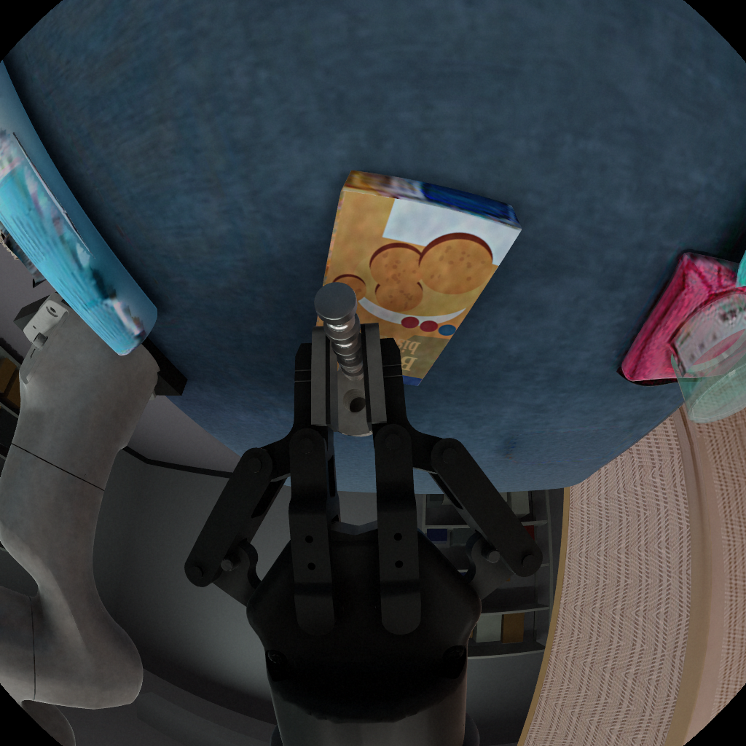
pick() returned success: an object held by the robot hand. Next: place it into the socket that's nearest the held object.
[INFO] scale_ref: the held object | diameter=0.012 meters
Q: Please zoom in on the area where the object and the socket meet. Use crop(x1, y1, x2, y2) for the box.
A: crop(310, 330, 410, 430)
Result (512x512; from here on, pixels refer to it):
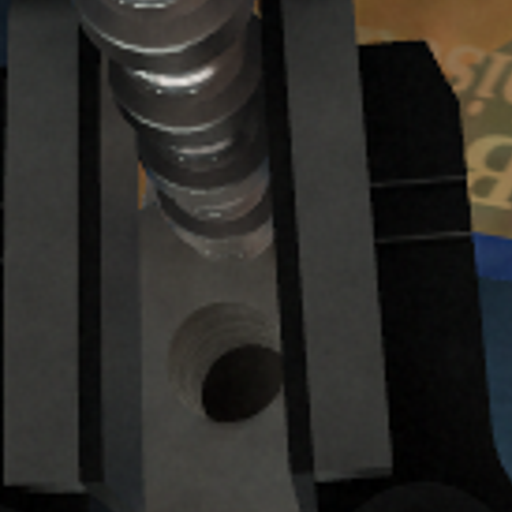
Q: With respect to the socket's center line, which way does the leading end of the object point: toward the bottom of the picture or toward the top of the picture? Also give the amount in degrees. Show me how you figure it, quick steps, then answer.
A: Leading end at (232,222)
50 mm back along its center line: (182,47)
If it were straight, that would be at (172,83)
The difference has a component of 37.0 px toward the top of the picture
At about 13.56 px/mm, that's 37.0 / 13.56 = 2.7 mm
Its rear end leans asin(2.7 / 50) = 3° that way, so its leading end points toward the bottom of the picture
Answer: 3 degrees down
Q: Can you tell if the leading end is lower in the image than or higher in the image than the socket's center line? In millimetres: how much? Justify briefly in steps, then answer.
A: Leading end at (232,222), socket at (226,361)
Gap along the axis ≈ 22.4 mm
Pushed straight in, it lands at (249,262)
Its miss has a component of 99.6 px toward the top of the picture
Scale that way ≈ 8.91 px/mm
Offset = 99.6 / 8.91 = 11.2 mm
Answer: 11.2 mm higher
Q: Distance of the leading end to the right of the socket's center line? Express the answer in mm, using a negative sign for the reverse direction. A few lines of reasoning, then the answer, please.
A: Leading end at (232,222), socket at (226,361)
Gap along the axis ≈ 22.4 mm
Pushed straight in, it lands at (249,262)
Its miss has a component of 22.3 px to the right
Scale that way ≈ 8.98 px/mm
Offset = 22.3 / 8.98 = 2.5 mm
Answer: 2.5
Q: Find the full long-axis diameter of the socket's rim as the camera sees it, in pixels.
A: 122
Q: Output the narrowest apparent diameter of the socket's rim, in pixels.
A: 119
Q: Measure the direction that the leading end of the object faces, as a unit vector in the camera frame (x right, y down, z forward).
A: [0.02, 0.25, 0.97]
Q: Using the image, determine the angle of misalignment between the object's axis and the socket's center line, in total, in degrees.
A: 3
